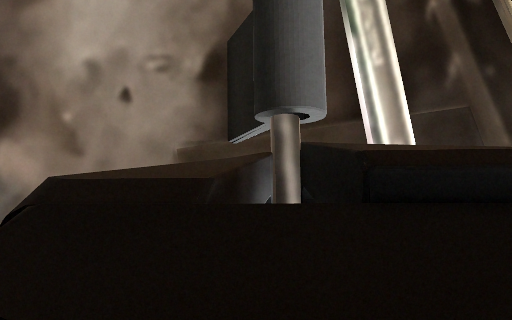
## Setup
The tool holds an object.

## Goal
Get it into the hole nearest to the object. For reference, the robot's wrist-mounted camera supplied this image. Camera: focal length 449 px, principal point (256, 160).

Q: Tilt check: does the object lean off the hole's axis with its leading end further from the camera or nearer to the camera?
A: Further
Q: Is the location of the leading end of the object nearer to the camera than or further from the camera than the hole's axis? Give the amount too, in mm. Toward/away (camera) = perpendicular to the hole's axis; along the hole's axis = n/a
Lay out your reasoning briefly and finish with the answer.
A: Leading end at (284, 118), hole at (290, 116)
Gap along the axis ≈ 2.3 mm
Pushed straight in, it lands at (284, 109)
Its miss has a component of 7.3 px nearer to the camera
Scale that way ≈ 0.85 px/mm
Offset = 7.3 / 0.85 = 8.6 mm
Answer: 8.6 mm nearer
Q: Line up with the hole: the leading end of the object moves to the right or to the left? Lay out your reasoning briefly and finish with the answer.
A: Leading end at (284, 118), hole at (290, 116)
Gap along the axis ≈ 2.3 mm
Pushed straight in, it lands at (284, 109)
Its miss has a component of 5.3 px to the left
Scale that way ≈ 3.58 px/mm
Offset = 5.3 / 3.58 = 1.5 mm
Answer: Right
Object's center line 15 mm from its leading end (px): (286, 172)
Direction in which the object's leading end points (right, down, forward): [-0.02, -0.98, 0.22]
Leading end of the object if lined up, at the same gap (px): (290, 124)
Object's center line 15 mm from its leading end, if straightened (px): (286, 173)
